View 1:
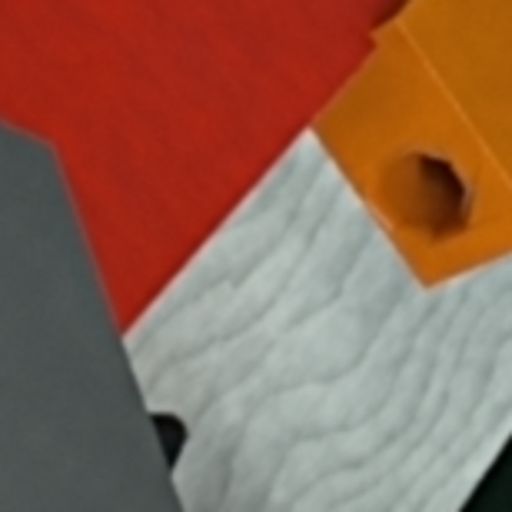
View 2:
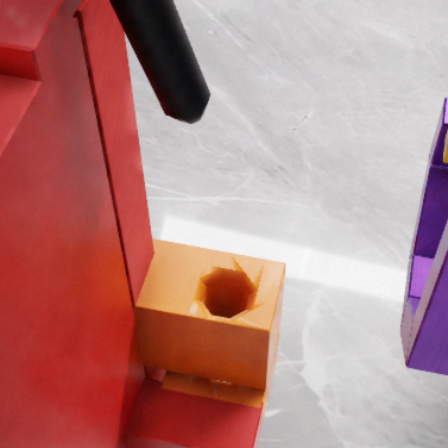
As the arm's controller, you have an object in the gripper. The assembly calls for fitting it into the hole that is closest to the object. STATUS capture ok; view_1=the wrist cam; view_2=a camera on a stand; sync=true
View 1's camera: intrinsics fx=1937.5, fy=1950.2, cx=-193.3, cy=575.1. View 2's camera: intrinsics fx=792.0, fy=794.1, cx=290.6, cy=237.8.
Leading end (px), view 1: [176, 427]
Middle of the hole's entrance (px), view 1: [419, 196]
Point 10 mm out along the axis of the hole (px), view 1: [377, 248]
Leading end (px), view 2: [192, 115]
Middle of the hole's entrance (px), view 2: [225, 294]
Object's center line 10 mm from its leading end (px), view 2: [172, 68]
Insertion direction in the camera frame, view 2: [-0.06, 0.59, 0.80]
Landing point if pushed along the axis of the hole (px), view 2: [203, 290]
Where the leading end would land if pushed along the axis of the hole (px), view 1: [394, 164]
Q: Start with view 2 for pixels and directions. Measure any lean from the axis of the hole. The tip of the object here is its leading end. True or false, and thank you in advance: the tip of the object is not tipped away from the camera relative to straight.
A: False
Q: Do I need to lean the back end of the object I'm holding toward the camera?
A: No.
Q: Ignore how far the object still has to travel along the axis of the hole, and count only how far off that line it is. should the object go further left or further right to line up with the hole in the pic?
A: further right
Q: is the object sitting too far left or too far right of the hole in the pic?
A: too far left
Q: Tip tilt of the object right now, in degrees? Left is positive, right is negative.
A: -14°
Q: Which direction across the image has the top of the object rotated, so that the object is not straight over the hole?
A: Left
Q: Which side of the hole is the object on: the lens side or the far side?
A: the far side
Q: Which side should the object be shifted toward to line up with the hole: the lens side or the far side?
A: the lens side
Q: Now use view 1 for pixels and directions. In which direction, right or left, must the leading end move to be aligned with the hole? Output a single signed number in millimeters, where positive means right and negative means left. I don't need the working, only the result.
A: 4.1
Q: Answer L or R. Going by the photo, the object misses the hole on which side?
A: L
